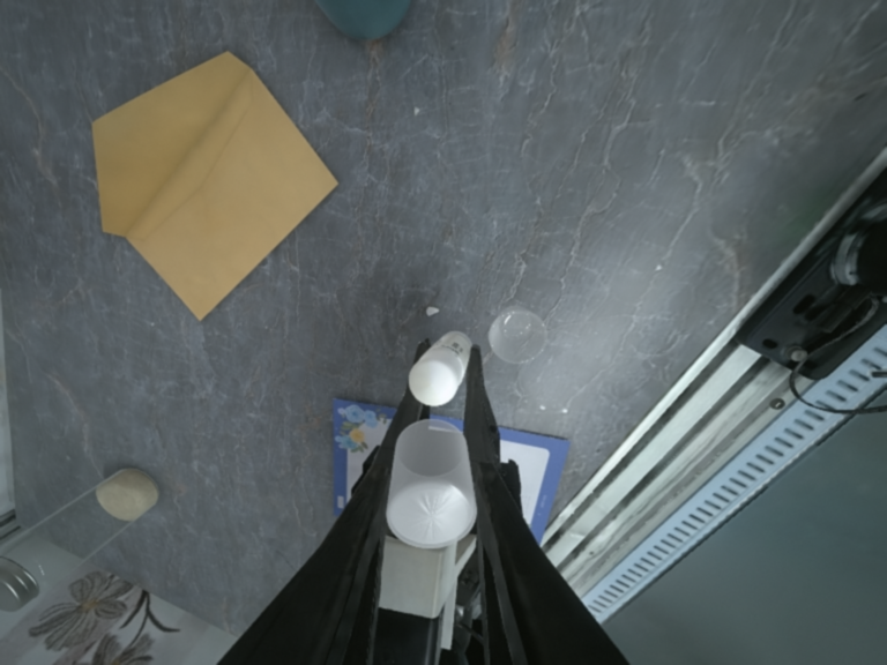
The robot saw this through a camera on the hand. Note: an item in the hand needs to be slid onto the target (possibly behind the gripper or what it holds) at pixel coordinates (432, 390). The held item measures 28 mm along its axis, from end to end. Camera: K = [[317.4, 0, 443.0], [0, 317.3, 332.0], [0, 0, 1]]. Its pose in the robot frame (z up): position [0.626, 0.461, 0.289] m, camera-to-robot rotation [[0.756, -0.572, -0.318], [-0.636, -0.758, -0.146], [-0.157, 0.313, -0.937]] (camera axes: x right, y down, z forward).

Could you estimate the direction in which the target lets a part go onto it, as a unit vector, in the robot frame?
[0.00, 0.00, -1.00]

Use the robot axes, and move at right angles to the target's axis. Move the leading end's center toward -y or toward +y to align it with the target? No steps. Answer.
+y

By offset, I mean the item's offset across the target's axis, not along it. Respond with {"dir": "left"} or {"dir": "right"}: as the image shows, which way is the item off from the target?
{"dir": "right"}

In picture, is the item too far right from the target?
Yes

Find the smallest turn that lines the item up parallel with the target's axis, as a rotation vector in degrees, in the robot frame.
[-8, -8, 0]

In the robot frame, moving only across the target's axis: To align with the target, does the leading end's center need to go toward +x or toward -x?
-x

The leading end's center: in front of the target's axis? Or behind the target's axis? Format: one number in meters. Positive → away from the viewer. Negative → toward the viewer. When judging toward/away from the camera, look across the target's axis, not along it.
0.0031

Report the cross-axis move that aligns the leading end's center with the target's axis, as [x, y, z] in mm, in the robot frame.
[-1.4, 7.9, 0.0]
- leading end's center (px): [431, 449]
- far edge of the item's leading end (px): [421, 477]
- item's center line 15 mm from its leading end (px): [431, 481]
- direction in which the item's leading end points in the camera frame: [-0.04, -0.32, 0.95]
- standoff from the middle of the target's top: 0.0331 m
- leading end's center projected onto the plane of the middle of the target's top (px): [445, 401]
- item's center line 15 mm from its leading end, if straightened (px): [422, 480]
